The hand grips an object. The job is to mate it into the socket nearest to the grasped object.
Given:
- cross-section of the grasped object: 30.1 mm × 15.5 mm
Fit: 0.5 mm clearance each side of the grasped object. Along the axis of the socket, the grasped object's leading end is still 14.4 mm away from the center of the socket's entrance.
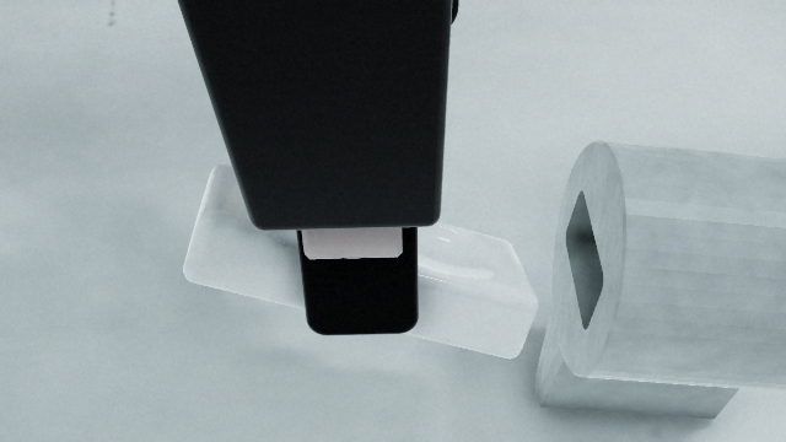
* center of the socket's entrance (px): (583, 257)
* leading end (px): (516, 299)
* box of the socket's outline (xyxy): [564, 184, 605, 335]
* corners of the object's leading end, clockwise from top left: (514, 241), (546, 304), (519, 364), (492, 294)
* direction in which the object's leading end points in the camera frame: [0.94, 0.26, 0.21]
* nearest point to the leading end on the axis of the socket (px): (519, 252)
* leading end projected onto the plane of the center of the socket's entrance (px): (581, 304)
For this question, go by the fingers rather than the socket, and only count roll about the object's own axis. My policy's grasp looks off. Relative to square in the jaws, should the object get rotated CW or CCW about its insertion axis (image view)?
CW
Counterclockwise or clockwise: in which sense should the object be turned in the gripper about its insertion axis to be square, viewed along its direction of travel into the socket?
Clockwise
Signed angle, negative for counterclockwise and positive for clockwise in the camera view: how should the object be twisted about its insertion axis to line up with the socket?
19°
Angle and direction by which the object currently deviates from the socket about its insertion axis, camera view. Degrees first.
19° counterclockwise
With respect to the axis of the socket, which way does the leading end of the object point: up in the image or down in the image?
down
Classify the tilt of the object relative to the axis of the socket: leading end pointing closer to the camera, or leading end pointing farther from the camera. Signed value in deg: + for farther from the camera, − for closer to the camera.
9
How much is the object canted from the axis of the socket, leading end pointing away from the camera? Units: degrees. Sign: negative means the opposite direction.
9
